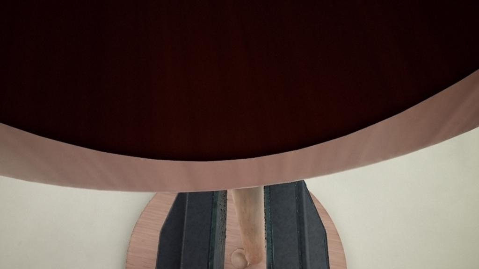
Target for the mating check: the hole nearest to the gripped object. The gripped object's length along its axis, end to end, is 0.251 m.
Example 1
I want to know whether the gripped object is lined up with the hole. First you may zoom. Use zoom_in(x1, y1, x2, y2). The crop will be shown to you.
zoom_in(210, 169, 310, 269)
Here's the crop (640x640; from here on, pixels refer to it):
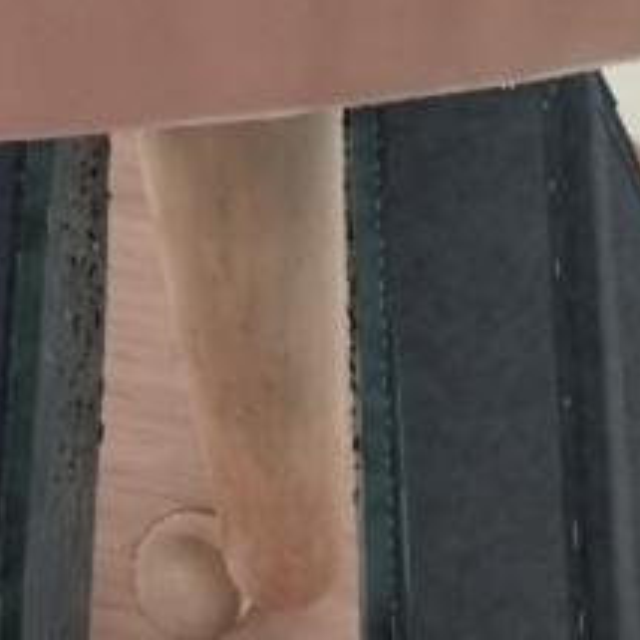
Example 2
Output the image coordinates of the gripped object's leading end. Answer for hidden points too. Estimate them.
(284, 551)
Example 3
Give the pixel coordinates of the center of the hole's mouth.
(196, 573)
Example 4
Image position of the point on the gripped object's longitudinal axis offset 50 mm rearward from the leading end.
(271, 429)
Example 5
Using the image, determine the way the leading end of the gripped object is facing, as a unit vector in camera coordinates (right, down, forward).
[0.06, 0.47, 0.88]
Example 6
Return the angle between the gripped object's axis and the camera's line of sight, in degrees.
11°
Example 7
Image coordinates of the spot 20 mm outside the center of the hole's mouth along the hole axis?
(228, 523)
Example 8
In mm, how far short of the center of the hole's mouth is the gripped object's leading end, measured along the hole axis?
5.9 mm
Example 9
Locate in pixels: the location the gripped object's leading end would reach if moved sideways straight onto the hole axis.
(205, 559)
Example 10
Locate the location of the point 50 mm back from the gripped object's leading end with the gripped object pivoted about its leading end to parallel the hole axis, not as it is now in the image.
(393, 405)
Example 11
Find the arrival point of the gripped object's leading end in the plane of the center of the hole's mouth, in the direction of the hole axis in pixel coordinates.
(273, 565)
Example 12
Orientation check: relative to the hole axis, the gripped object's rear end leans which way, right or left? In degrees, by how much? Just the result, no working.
Left, 12°
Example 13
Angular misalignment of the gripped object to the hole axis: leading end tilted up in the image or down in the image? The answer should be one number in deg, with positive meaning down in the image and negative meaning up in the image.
-3
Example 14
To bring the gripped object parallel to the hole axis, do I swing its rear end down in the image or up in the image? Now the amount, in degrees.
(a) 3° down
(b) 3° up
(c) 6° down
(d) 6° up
b
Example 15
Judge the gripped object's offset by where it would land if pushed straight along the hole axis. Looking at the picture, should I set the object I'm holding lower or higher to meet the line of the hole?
lower
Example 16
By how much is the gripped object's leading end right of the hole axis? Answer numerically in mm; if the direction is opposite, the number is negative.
8.0
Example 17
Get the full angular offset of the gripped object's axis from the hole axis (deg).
12°
